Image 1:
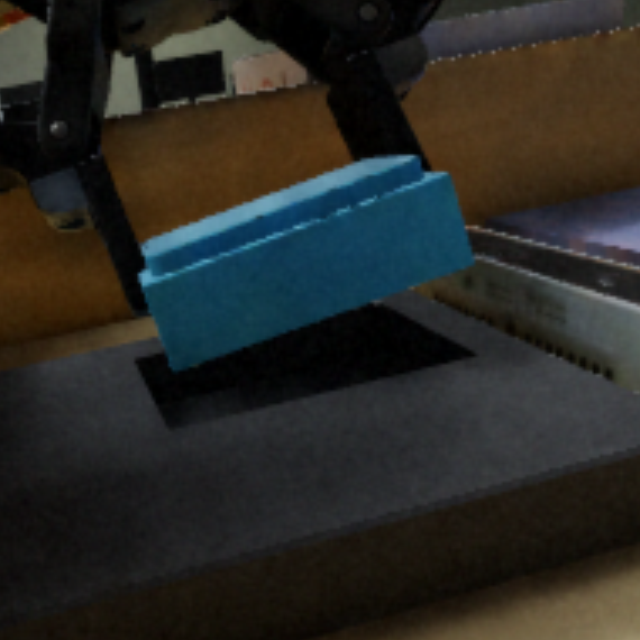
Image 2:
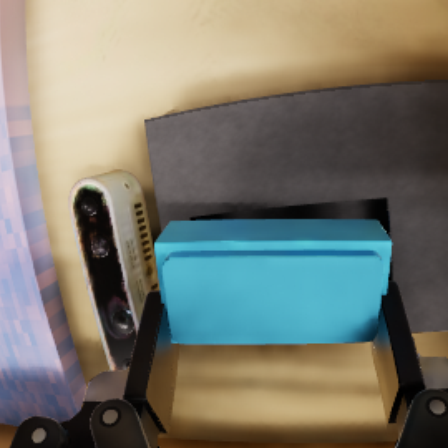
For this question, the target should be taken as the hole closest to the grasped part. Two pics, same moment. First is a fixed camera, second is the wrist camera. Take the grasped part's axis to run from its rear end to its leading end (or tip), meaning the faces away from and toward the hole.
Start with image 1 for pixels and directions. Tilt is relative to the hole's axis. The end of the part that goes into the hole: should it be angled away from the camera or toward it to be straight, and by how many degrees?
Away from the camera, 4°

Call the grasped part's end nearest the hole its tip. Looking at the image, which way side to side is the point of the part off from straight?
Right

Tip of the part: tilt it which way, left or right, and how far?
12° to the left

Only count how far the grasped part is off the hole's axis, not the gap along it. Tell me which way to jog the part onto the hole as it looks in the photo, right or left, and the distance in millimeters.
Left, 3.1 millimeters

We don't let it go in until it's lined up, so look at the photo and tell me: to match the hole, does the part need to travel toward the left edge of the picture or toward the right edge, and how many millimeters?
Toward the left edge, 3.1 mm

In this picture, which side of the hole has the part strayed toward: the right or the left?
It has strayed toward the right.
